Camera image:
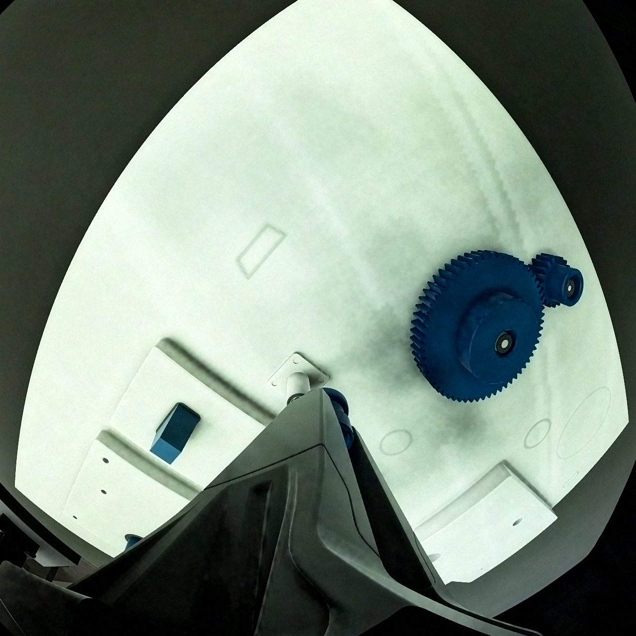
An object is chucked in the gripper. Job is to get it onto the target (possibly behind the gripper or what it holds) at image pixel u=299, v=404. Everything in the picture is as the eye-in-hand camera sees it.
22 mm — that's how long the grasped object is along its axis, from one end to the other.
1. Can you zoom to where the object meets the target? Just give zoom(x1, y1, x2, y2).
zoom(250, 340, 380, 470)
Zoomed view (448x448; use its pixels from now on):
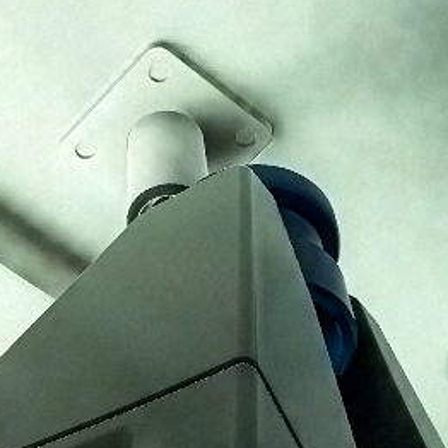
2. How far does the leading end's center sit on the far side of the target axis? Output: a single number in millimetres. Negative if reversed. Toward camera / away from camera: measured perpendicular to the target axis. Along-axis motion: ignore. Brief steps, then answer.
Leading end at [251, 232], target at [170, 223]
Gap along the axis ≈ 9.5 mm
Pushed straight on, it lands at [240, 175]
Its miss has a component of 39.4 px nearer to the camera
Scale that way ≈ 8.77 px/mm
Offset = 39.4 / 8.77 = 4.5 mm
Answer: -4.5
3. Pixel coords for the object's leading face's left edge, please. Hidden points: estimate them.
[165, 241]
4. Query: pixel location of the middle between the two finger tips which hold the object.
[238, 262]
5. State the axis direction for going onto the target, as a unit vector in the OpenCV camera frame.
[-0.09, -0.30, 0.95]
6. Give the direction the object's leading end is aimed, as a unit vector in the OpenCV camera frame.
[-0.07, -0.32, 0.94]
